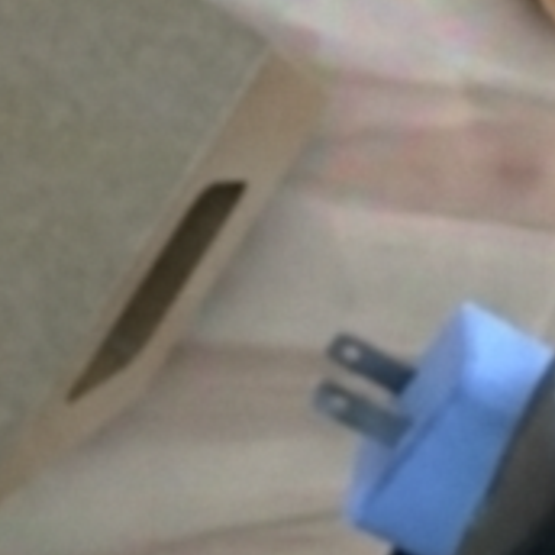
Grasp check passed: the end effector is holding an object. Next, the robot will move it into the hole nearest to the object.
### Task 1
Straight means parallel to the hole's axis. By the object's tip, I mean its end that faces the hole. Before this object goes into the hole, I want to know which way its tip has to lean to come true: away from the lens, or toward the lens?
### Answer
Away from the lens

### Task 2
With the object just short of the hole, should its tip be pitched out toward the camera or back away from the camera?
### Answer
Back away from the camera

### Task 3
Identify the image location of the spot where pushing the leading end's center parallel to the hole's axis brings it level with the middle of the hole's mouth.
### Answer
(169, 270)

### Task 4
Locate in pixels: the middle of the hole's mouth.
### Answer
(166, 282)

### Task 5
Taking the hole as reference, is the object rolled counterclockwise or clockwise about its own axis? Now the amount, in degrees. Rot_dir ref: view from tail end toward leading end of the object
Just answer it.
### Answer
counterclockwise, 17 degrees

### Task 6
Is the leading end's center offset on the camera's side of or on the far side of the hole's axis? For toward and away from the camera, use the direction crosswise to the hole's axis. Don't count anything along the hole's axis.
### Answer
camera's side

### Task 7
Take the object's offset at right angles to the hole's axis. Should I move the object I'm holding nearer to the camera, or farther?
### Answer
I should move it farther.

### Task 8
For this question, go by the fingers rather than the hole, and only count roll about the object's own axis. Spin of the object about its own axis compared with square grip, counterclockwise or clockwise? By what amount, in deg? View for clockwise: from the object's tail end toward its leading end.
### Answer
0 degrees

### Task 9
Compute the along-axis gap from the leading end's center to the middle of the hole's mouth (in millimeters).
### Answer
29 mm

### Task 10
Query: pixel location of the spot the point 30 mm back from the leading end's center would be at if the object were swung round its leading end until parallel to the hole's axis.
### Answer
(476, 455)

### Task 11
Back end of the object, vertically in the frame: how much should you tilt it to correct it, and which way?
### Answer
3°, down

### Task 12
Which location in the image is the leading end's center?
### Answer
(324, 364)

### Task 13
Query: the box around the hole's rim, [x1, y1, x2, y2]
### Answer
[54, 179, 253, 414]
